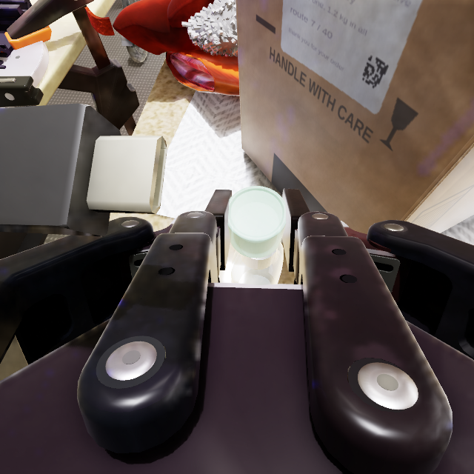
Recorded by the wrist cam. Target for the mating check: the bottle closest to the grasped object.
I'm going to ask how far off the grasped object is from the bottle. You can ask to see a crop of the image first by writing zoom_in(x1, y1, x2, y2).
zoom_in(220, 190, 320, 290)
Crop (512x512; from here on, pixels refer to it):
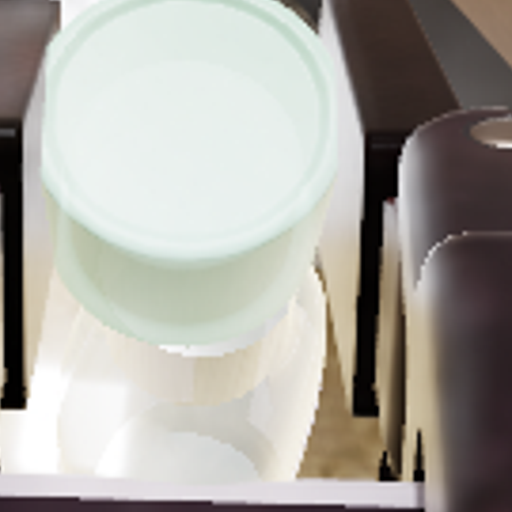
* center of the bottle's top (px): (200, 263)
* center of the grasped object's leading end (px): (181, 220)
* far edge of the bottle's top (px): (205, 174)
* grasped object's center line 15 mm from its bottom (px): (184, 143)
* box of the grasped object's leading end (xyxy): [45, 100, 317, 349]
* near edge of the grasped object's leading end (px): (172, 349)
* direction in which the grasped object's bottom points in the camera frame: [0.04, 0.40, 0.92]
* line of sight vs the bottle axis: 26°
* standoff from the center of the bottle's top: 8.0 mm
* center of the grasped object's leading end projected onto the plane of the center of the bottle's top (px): (179, 259)
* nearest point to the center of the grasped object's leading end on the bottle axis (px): (203, 224)

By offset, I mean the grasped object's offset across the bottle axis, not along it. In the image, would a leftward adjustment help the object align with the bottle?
No

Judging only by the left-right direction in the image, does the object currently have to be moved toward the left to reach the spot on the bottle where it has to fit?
No

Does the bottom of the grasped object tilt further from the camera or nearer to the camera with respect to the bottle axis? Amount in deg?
4° further

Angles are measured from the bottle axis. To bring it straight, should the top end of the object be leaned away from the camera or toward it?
Lean it 4 degrees away from the camera.
